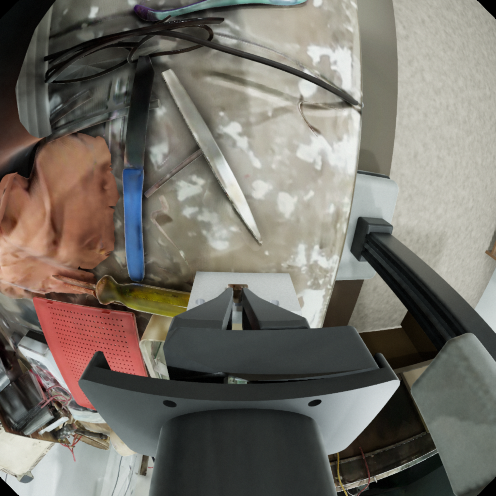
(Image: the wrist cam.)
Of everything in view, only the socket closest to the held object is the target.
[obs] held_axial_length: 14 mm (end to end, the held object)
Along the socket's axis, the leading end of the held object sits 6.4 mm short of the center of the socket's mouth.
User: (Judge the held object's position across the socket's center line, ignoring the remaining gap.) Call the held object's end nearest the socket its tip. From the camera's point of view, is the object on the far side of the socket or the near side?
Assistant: The near side
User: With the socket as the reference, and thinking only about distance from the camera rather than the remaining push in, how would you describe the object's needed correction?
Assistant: Further from the camera
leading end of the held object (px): (237, 300)
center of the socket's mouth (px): (237, 302)
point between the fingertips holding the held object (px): (237, 295)
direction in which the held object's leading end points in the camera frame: [-0.06, 0.81, 0.58]
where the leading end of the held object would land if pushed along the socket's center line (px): (237, 307)
